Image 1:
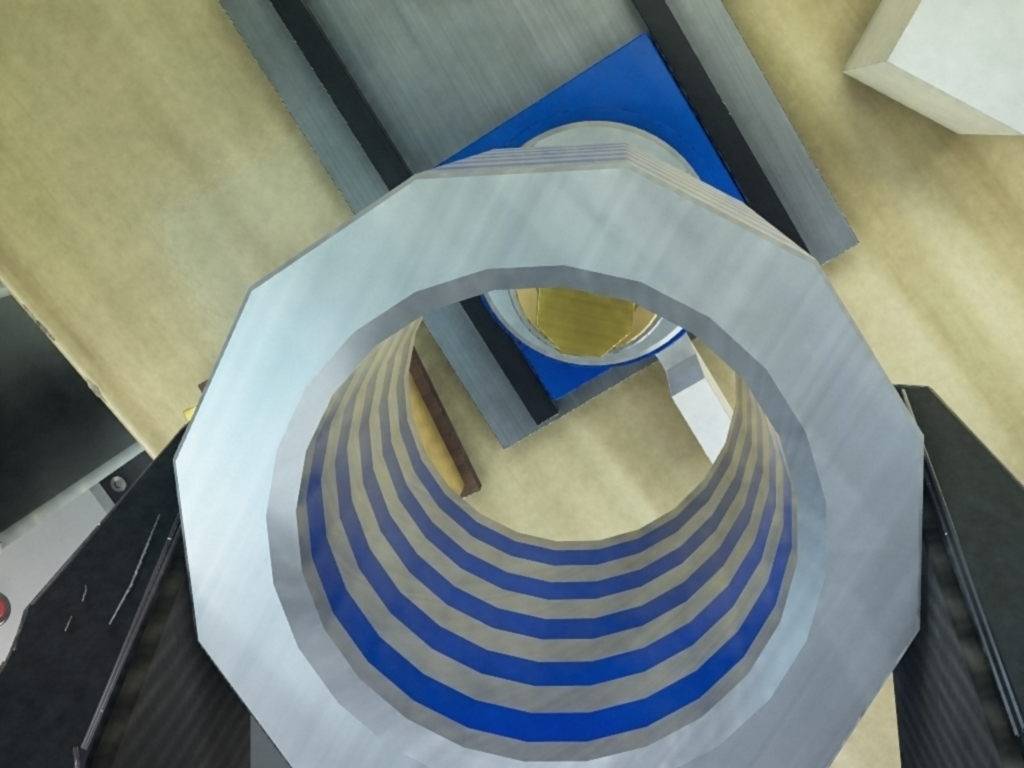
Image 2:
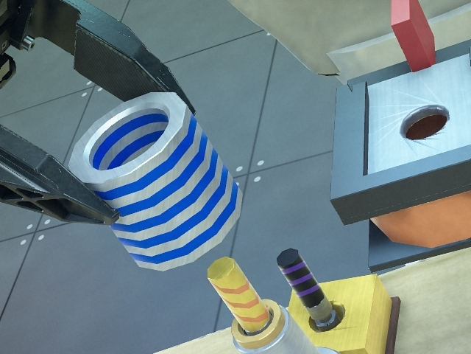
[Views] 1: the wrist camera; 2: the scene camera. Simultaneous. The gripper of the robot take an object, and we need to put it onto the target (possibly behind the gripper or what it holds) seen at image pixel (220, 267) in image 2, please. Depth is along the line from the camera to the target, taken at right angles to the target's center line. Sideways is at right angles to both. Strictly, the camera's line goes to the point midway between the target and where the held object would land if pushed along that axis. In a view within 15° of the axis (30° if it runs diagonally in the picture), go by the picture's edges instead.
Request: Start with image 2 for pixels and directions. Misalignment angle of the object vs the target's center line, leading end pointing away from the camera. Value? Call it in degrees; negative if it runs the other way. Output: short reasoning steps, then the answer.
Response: If it were straight, the object would be seen about 56° from end-on
It's seen about 57° from end-on
Its tail end leans 57 - 56 = 1° away from the camera, so its leading end points toward the camera
=> -1

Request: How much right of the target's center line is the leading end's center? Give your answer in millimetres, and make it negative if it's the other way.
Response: -1.0

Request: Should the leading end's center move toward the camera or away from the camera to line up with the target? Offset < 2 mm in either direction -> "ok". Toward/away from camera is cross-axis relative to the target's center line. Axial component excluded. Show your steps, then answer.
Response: Leading end at (186, 223), target at (220, 267)
Gap along the axis ≈ 23.0 mm
Pushed straight on, it lands at (214, 264)
Its miss has a component of 6.0 px away from the camera
Scale that way ≈ 1.59 px/mm
Offset = 6.0 / 1.59 = 3.8 mm
=> toward

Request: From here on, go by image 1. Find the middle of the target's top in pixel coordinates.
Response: (585, 309)

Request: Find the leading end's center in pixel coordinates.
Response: (571, 383)

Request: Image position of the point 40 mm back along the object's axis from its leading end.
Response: (545, 522)

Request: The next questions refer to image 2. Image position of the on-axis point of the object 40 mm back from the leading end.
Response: (131, 144)

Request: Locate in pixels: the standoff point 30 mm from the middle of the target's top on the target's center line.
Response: (182, 213)

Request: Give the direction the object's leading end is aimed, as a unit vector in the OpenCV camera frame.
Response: [0.45, 0.71, 0.54]

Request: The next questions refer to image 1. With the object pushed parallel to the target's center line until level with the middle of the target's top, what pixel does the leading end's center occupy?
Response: (577, 341)

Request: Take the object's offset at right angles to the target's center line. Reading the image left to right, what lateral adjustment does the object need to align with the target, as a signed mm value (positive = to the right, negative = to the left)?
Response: +0.9 mm

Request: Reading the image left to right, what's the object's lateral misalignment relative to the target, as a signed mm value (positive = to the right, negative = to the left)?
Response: -0.9 mm
